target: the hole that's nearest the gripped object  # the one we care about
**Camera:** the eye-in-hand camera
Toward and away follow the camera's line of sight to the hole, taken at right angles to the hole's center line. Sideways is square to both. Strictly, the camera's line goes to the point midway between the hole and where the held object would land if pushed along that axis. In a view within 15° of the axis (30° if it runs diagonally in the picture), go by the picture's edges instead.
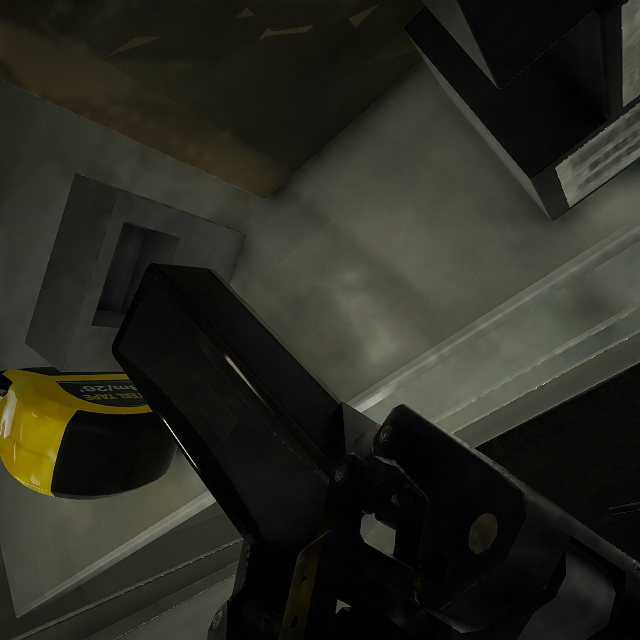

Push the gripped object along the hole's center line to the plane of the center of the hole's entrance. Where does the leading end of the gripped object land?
[128, 288]
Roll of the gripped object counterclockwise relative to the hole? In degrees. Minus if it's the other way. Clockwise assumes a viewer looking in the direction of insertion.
6.2
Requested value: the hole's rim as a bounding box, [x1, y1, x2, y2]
[90, 221, 180, 330]
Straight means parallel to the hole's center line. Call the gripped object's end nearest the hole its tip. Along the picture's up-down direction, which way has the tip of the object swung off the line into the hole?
Upward
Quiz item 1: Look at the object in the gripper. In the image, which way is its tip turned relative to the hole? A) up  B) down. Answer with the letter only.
A
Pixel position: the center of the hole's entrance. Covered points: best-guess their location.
[137, 279]
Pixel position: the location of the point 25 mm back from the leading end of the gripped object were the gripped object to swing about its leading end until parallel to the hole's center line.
[198, 328]
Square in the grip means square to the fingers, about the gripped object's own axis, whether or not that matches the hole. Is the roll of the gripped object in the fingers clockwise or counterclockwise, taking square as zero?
counterclockwise
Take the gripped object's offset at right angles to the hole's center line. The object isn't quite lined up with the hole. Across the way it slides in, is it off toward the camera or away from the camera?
toward
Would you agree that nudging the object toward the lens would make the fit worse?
Yes
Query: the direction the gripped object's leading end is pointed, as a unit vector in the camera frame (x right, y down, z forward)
[-0.65, -0.61, 0.45]
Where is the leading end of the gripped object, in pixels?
[160, 306]
